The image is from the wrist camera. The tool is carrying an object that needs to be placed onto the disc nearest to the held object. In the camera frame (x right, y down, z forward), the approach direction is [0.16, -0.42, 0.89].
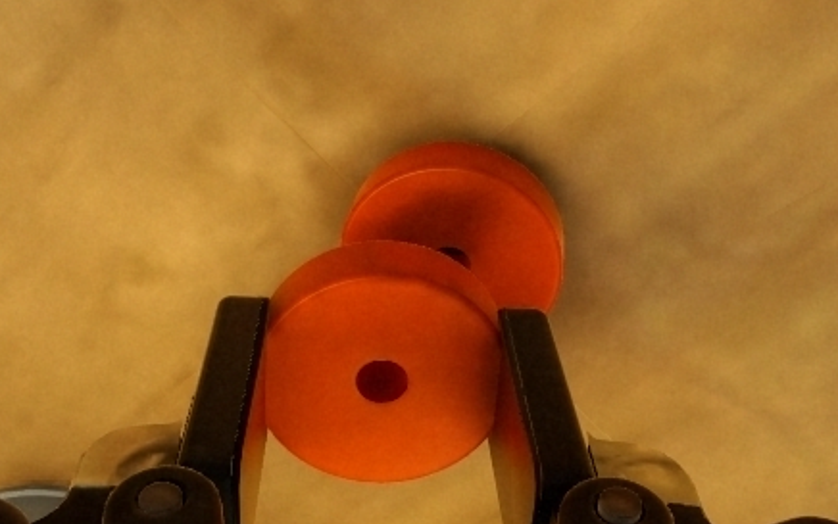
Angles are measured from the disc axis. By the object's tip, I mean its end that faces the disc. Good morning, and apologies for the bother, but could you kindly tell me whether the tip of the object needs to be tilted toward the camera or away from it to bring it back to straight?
Toward
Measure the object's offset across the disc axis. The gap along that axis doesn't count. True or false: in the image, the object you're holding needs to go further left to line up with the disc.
False
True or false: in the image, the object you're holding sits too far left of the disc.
True
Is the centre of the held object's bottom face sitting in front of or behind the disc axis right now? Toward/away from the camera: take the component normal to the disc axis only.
Behind
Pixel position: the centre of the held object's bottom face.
(381,342)
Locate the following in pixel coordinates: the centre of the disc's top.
(449,267)
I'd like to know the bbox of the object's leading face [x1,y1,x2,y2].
[259, 237, 503, 438]
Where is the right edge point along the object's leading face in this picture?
(500,361)
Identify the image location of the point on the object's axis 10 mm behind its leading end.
(381,385)
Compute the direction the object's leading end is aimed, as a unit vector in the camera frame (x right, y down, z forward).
[-0.01, -0.42, 0.91]
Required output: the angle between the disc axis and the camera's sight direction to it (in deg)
32°
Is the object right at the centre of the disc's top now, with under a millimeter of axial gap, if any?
No
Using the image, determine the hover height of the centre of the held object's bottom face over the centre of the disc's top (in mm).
18.6 mm
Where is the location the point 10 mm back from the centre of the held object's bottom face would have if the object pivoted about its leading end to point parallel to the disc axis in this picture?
(369,384)
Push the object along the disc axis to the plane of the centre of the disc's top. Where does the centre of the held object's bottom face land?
(400,276)
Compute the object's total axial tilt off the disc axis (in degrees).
10°
